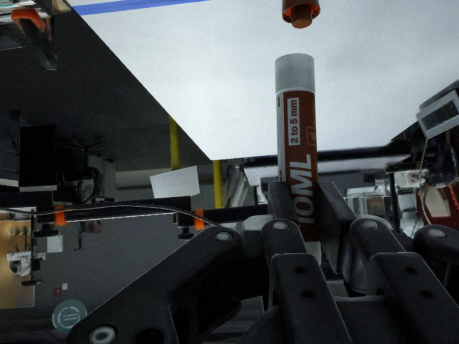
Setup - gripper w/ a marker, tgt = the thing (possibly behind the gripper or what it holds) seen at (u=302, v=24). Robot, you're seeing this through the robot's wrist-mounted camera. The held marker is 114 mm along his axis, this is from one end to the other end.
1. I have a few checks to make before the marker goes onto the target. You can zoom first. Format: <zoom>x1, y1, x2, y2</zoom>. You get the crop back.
<zoom>230, 0, 440, 210</zoom>
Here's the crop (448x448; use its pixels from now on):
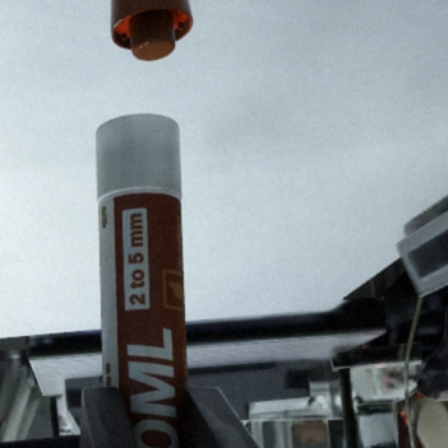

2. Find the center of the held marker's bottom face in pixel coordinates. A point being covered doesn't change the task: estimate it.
(136, 130)

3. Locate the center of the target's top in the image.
(153, 51)

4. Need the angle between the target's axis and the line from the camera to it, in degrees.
63°

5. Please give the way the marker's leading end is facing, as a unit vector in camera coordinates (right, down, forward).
[-0.01, -0.99, 0.13]

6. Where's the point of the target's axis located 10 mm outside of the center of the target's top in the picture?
(158, 92)

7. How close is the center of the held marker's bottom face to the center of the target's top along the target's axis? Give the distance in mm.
24 mm

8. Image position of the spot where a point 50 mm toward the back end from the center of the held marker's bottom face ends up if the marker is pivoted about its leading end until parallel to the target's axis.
(160, 359)

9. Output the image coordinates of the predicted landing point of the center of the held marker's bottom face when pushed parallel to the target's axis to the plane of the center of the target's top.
(126, 27)

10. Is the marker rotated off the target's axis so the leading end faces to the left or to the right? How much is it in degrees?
Right, 4°

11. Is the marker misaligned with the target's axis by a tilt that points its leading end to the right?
Yes

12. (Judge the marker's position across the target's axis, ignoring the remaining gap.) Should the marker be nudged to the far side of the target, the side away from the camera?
Yes

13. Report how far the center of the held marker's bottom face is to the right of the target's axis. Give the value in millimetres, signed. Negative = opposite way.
-5
